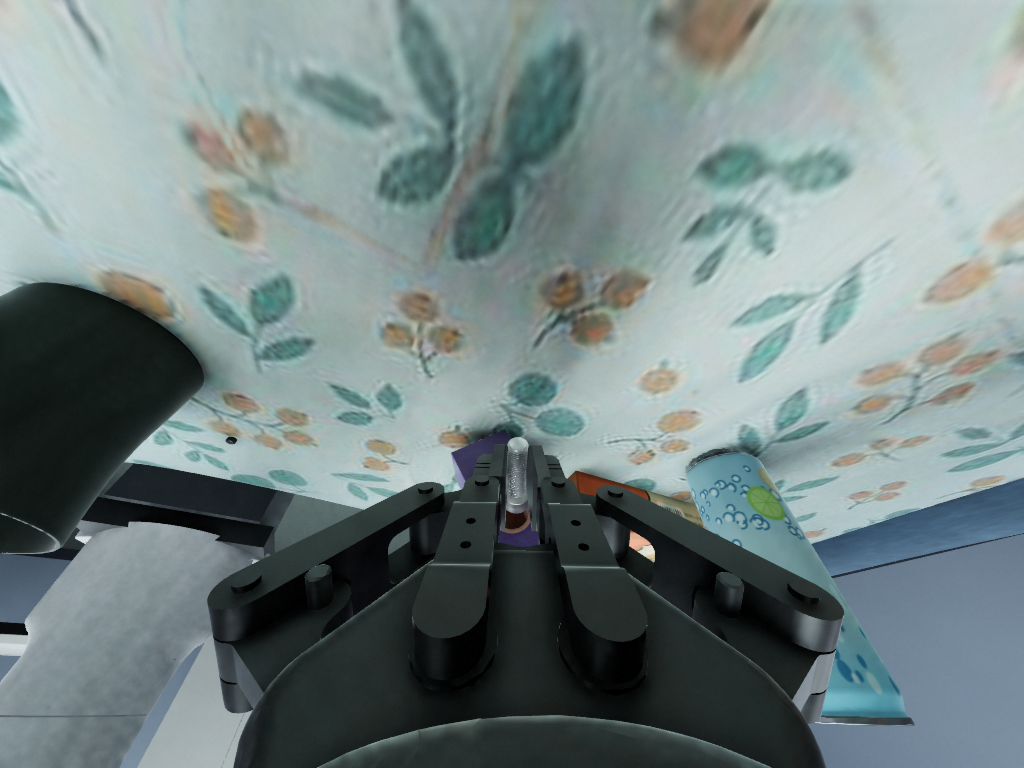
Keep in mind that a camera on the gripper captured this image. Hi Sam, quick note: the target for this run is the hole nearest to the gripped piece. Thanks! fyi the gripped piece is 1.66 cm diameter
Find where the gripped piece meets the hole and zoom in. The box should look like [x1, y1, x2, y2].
[470, 430, 600, 560]
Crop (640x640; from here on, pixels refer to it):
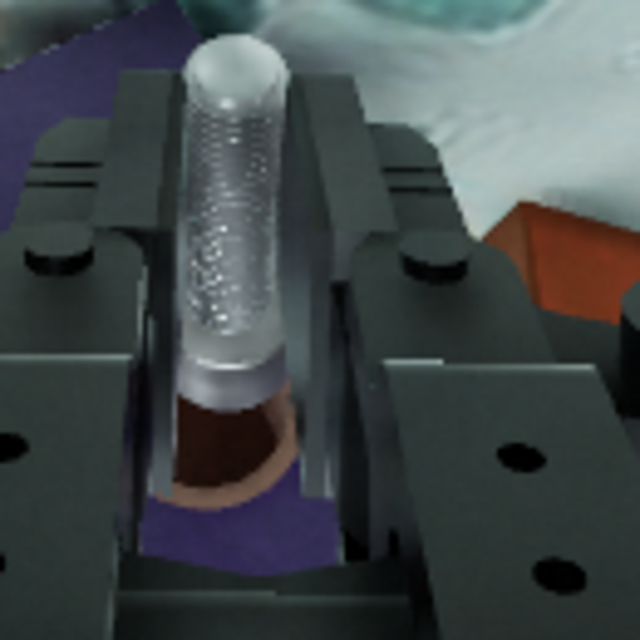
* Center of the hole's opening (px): (204, 400)
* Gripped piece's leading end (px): (226, 345)
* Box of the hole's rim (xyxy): [119, 319, 289, 488]
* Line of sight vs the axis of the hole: 23°
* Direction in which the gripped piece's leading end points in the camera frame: [-0.01, 0.76, 0.65]
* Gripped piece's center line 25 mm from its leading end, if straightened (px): (233, 238)
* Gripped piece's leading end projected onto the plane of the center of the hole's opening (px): (222, 398)
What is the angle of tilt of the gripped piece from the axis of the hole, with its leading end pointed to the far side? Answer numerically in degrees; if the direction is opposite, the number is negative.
-4
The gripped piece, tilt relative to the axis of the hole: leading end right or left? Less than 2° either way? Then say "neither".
neither
